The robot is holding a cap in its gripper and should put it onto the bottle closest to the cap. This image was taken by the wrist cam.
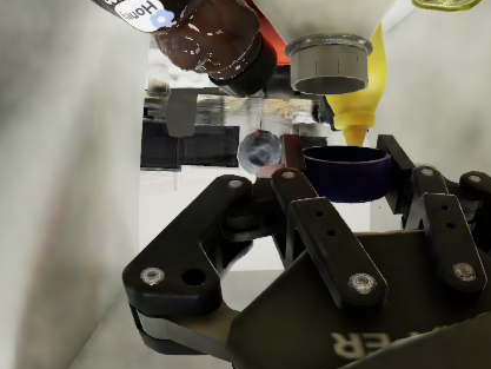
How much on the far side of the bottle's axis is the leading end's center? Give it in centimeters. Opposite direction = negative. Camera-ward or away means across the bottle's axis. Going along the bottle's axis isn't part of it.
0.0

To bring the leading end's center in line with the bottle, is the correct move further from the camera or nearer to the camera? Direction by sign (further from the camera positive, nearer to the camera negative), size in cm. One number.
0.0

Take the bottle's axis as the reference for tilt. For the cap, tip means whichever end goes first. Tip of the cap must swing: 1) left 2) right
1

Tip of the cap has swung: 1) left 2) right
2

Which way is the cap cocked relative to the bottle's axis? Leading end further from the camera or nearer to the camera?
Nearer

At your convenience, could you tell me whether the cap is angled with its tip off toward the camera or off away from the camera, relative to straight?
Toward

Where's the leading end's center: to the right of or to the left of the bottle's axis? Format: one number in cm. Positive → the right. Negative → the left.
0.6

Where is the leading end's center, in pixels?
(344, 152)

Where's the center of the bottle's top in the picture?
(329, 86)

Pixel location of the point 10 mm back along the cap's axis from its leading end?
(343, 174)

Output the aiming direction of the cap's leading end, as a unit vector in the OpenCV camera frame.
[0.02, -1.00, -0.08]

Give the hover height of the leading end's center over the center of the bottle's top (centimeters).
2.9

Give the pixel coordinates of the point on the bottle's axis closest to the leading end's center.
(330, 152)

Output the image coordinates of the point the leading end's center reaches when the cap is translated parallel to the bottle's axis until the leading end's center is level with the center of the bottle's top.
(342, 86)
